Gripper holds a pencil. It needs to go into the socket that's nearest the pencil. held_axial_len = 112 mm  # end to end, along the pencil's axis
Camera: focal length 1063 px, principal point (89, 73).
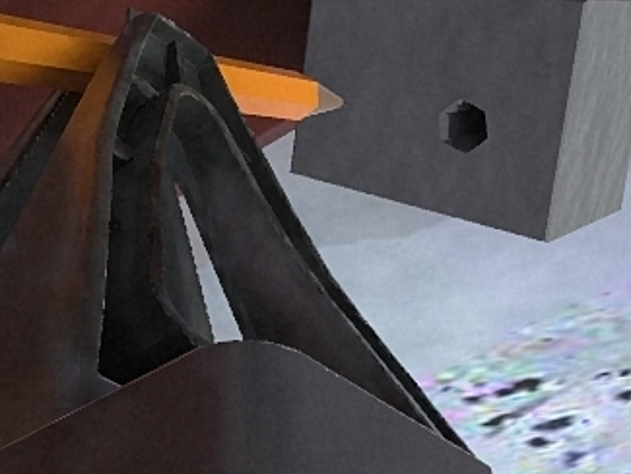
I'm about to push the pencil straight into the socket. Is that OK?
Not yet. Tilt the pencil's tail end 8° down in the image and 3° farther from the camera, pivoting on its leading end. Move the pencil 7.2 mm down in the image and 6.3 mm closer to the camera. Then guide it straight in.
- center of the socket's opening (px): (462, 126)
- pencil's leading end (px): (349, 104)
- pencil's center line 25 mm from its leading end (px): (272, 91)
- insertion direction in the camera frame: [0.68, -0.05, 0.73]
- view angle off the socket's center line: 24°
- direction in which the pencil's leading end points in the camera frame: [0.66, 0.10, 0.75]
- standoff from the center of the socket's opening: 28.7 mm
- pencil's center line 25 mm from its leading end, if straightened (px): (268, 115)
